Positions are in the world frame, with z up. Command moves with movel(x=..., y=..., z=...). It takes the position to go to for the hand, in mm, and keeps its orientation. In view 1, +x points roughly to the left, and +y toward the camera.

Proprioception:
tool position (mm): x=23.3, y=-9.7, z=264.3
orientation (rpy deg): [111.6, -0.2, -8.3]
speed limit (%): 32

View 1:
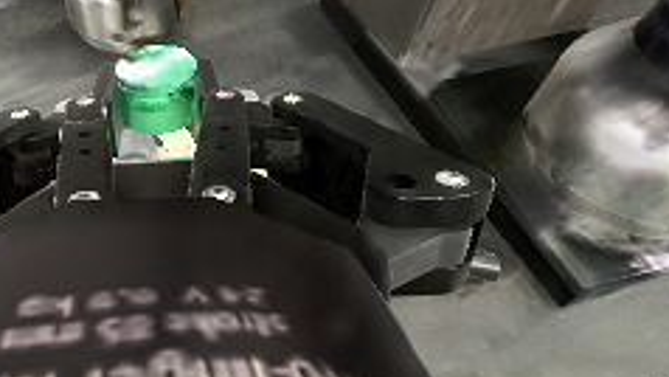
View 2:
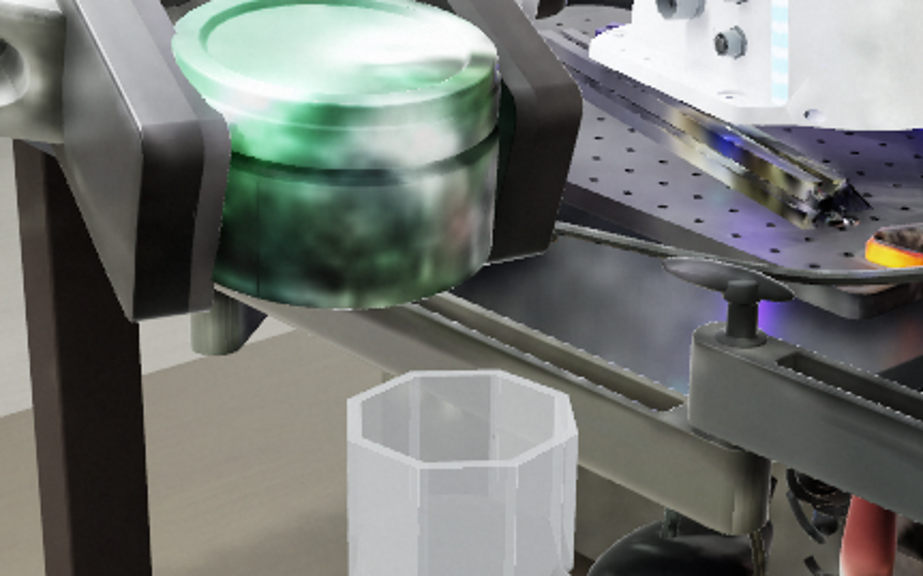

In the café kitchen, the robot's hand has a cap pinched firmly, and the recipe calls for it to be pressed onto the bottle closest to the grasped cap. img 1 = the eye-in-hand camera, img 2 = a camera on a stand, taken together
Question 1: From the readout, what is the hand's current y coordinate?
-9.7
